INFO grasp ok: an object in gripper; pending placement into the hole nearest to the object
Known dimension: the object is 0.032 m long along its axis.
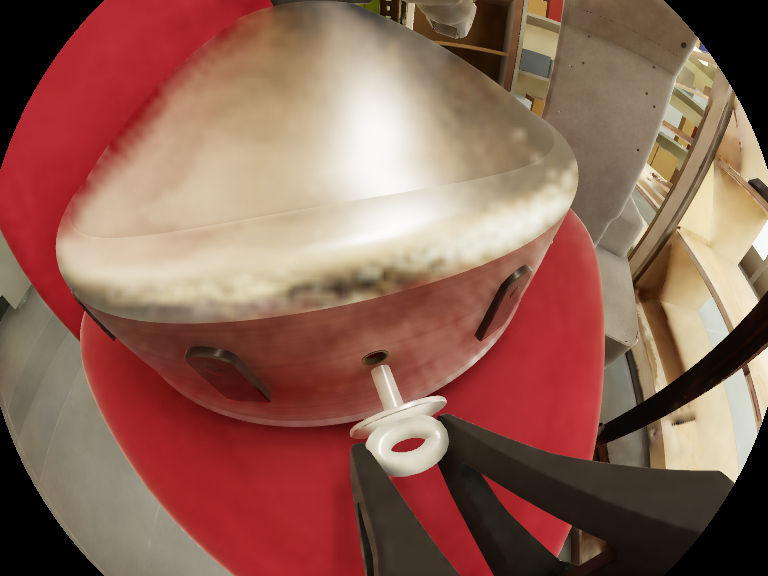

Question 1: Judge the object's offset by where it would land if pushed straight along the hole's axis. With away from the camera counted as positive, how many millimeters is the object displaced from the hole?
5 mm
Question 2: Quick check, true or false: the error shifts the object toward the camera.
False
